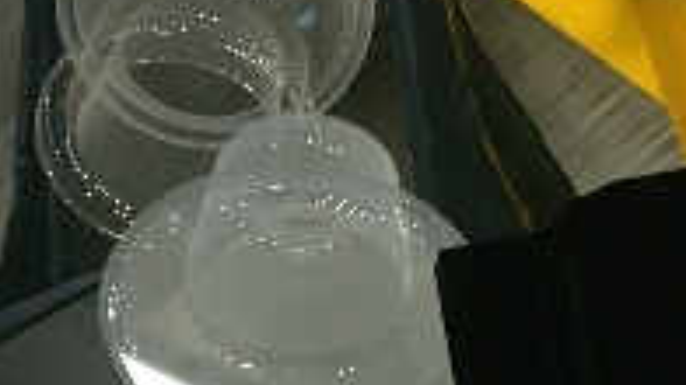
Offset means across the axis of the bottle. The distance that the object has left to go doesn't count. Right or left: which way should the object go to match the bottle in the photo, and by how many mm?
Left, 15.4 mm
